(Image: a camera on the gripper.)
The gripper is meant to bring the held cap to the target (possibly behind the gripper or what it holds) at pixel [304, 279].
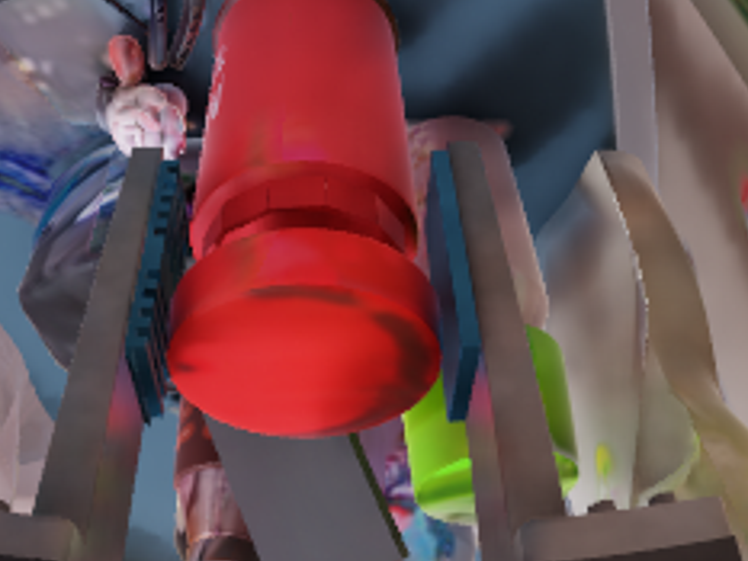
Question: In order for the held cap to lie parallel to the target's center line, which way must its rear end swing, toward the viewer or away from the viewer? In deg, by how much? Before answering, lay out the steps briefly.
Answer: If it were straight, the held cap would be seen about 51° from end-on
It's seen about 52° from end-on
Its rear end leans 52 - 51 = 1° away from the viewer, so its leading end points toward the viewer
Answer: 1° toward
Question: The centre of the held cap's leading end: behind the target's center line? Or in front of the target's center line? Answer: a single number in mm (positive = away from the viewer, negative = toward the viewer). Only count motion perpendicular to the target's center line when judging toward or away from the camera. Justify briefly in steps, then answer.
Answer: Leading end at (305, 317), target at (304, 279)
Gap along the axis ≈ 17.4 mm
Pushed straight on, it lands at (305, 246)
Its miss has a component of 32.2 px toward the viewer
Scale that way ≈ 3.44 px/mm
Offset = 32.2 / 3.44 = 9.4 mm
Answer: -9.4
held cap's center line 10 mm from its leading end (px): (304, 362)
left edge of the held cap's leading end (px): (171, 313)
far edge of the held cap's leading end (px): (304, 389)
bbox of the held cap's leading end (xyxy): [171, 225, 439, 389]
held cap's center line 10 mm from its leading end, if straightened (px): (304, 361)
